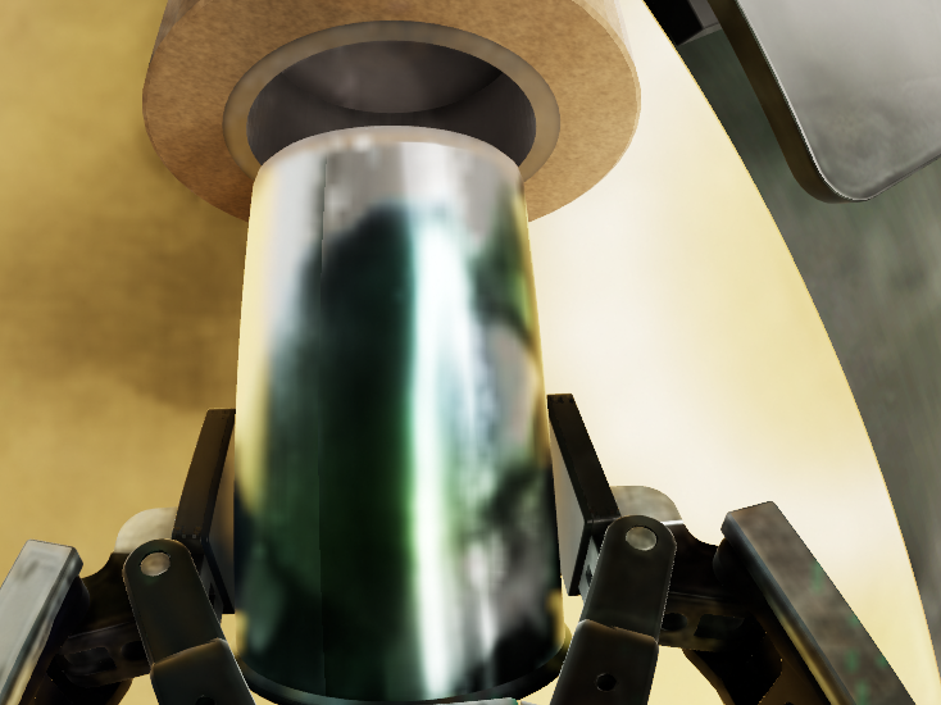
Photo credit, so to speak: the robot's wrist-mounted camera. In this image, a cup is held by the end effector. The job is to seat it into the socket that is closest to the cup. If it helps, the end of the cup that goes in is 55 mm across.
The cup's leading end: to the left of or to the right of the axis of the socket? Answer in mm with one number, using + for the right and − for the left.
-0.4

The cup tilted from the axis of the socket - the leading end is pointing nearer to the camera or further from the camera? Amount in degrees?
13.6 degrees nearer

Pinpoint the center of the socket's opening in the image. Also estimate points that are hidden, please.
(391, 139)

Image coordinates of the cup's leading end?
(388, 169)

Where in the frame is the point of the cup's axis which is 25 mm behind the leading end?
(389, 296)

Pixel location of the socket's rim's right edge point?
(533, 143)

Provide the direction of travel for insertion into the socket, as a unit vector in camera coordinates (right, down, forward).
[-0.04, -0.96, 0.26]

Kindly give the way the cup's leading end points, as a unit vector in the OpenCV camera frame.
[-0.02, -1.00, 0.03]

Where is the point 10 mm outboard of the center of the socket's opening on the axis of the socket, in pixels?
(390, 181)

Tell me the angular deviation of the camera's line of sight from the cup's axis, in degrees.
70.5

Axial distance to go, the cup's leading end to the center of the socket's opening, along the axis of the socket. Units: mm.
7.2 mm

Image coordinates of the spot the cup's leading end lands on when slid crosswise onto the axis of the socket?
(390, 169)

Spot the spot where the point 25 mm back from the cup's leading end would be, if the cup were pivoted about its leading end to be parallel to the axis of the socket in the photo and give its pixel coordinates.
(387, 287)

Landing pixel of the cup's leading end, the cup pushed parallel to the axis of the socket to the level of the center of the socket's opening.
(388, 139)
